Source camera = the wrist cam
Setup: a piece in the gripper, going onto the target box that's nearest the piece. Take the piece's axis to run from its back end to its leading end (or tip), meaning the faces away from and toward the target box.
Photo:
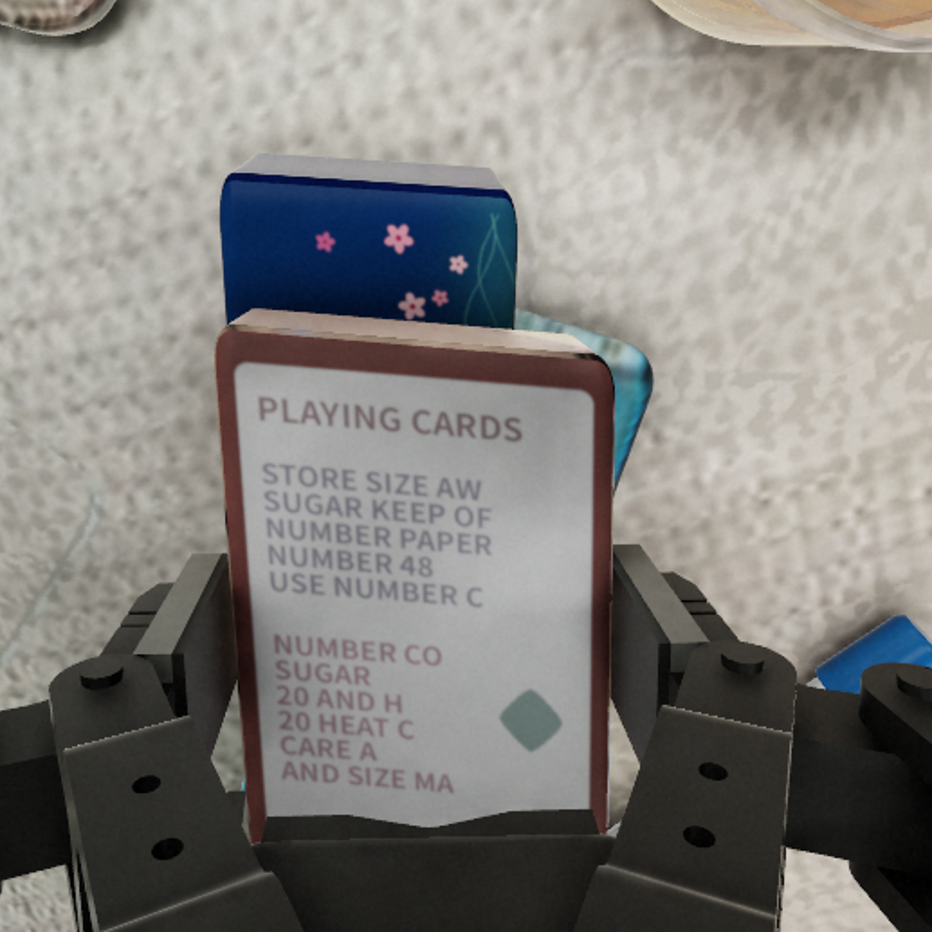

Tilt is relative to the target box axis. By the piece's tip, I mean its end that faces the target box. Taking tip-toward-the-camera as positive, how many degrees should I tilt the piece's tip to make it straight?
10.2 degrees

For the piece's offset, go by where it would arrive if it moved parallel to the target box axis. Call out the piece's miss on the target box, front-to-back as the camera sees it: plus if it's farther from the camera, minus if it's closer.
-5.0 mm

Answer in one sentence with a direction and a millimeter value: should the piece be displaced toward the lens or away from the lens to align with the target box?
It should be displaced 5.0 mm away from the lens.

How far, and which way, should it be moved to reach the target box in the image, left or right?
8.6 mm left

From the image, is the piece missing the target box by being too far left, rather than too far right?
No

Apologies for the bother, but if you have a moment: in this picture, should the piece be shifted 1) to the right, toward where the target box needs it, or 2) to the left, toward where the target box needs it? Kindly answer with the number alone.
2
